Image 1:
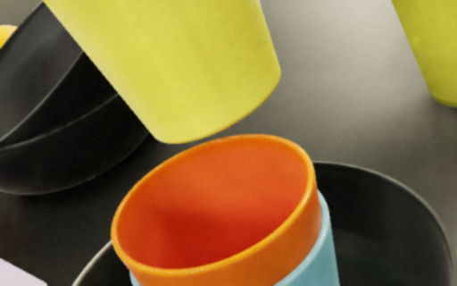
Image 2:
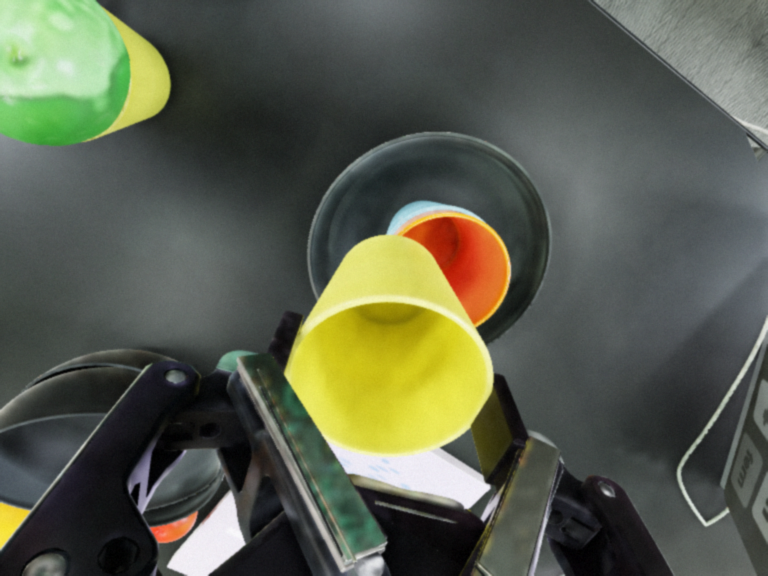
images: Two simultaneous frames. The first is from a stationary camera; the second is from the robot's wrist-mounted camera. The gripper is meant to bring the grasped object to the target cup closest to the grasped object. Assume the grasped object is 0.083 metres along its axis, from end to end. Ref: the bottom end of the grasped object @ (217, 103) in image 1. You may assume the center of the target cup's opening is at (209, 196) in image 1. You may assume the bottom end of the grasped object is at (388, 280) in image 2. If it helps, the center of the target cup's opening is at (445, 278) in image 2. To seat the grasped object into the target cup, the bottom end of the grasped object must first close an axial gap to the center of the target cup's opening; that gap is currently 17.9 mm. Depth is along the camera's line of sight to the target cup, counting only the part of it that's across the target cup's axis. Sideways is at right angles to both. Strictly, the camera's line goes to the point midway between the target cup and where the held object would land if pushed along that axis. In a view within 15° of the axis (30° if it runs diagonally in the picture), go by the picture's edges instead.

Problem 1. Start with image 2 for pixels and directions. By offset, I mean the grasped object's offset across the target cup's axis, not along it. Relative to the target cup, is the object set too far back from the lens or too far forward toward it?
Too far forward toward the lens, 17.6 mm.
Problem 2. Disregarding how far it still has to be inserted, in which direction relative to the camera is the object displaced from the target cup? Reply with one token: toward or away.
toward
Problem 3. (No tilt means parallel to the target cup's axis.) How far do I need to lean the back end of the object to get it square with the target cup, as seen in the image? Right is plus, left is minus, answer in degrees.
6°
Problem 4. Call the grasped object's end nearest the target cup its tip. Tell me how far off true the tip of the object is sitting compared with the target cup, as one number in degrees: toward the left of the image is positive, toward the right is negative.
-6°
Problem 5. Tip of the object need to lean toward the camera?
No
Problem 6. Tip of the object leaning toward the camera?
Yes
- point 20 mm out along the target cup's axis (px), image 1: (191, 152)
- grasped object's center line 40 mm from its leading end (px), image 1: (168, 13)
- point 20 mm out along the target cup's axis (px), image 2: (452, 291)
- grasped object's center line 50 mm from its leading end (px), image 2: (388, 334)
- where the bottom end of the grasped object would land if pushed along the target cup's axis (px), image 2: (386, 270)
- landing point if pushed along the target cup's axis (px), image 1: (231, 140)
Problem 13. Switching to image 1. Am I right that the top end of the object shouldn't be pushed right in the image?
No
